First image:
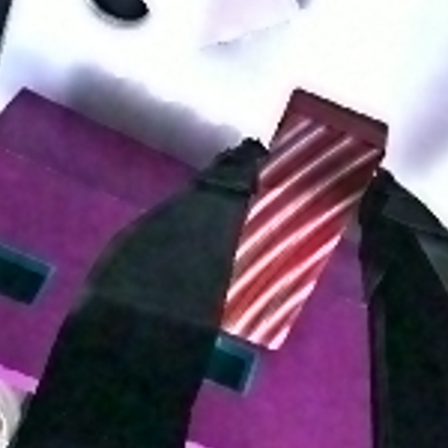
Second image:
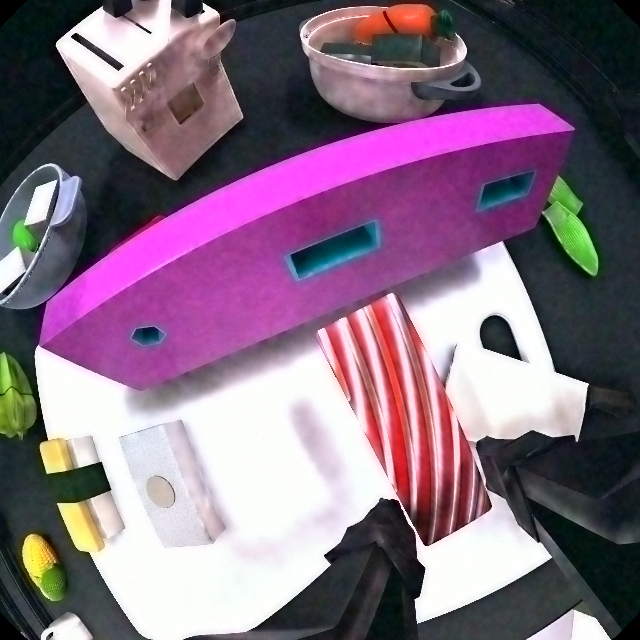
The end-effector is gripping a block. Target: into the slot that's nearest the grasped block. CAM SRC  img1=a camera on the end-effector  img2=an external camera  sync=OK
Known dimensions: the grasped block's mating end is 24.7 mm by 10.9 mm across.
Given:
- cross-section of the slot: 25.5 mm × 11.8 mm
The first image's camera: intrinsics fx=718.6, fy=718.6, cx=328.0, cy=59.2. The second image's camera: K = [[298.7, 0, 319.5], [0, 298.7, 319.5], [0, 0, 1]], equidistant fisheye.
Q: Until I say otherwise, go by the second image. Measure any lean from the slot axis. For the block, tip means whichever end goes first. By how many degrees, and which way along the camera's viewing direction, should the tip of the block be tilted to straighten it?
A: 23° away from the camera

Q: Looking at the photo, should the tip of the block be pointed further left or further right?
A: It should be pointed further right.

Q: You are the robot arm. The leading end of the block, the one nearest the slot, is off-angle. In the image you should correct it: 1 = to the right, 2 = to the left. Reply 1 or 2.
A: 1

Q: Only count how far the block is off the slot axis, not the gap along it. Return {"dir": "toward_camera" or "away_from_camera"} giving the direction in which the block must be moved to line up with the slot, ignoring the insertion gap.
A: {"dir": "toward_camera"}

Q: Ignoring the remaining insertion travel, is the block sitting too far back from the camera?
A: Yes.

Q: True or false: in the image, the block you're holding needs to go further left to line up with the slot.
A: False

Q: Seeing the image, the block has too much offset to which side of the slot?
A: The left
